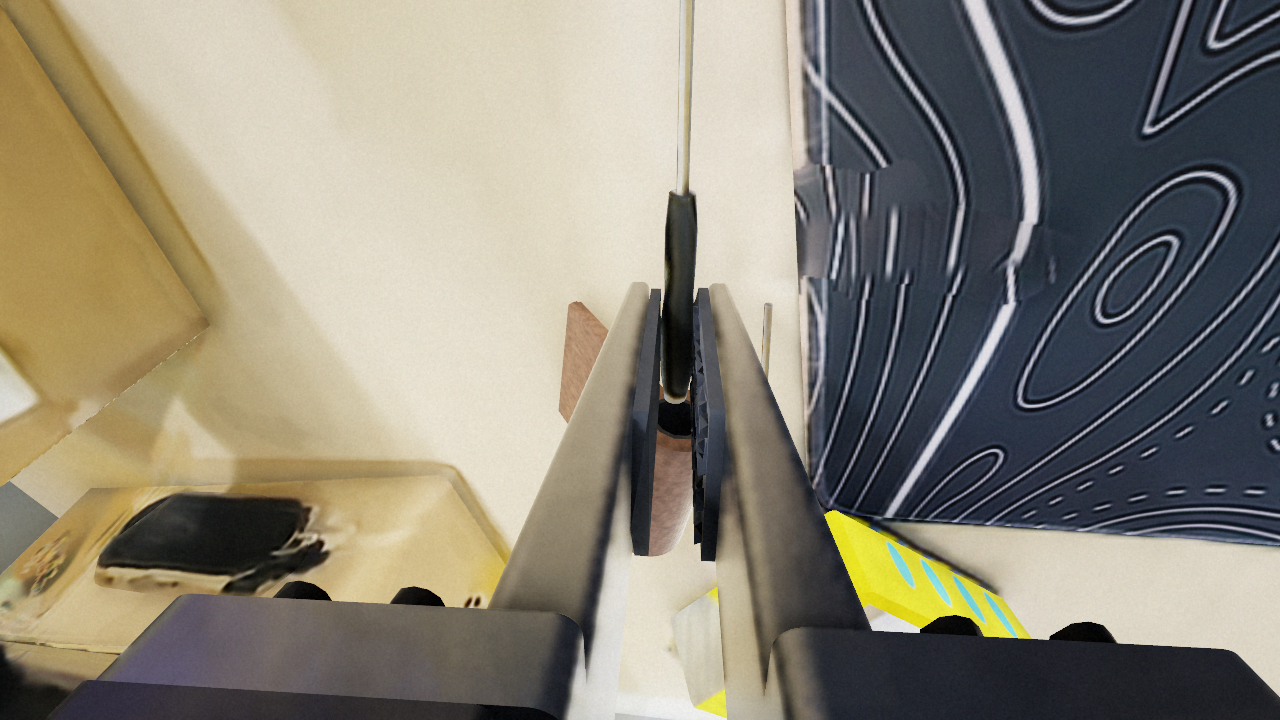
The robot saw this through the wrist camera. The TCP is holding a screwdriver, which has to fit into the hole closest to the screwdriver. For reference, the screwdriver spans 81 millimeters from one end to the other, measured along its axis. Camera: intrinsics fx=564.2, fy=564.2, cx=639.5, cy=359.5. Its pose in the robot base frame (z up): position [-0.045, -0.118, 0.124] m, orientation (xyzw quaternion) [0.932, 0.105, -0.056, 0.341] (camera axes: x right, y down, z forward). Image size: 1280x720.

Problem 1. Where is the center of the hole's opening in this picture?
(678, 417)

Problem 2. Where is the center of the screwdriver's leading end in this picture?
(675, 396)

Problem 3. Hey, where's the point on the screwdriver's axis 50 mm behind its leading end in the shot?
(682, 173)

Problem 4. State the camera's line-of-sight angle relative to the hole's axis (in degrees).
45°

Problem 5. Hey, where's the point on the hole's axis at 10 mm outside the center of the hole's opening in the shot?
(687, 386)

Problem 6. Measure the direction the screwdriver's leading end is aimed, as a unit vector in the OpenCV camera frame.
[0.01, 0.79, 0.61]

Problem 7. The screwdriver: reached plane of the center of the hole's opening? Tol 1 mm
No

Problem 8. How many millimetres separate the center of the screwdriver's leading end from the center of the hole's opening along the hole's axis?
6 mm

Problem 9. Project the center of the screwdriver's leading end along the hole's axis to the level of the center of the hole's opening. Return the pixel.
(669, 415)

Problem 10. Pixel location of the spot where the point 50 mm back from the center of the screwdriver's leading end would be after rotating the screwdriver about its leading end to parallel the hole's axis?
(734, 184)

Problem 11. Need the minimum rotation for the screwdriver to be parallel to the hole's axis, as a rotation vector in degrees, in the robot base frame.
[2, 0, -10]

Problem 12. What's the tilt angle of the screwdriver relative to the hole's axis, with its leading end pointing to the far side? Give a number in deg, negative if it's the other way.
-1

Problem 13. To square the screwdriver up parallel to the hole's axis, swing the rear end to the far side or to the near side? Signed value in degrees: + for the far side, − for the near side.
-1

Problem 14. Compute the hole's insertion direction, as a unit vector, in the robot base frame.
[0.00, -1.00, 0.00]

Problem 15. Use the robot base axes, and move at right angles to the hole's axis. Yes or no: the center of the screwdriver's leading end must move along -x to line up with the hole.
No

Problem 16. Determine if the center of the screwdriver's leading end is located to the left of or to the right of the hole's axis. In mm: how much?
Left, 2 mm

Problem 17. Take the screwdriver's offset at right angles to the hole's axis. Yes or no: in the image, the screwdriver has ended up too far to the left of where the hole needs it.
Yes
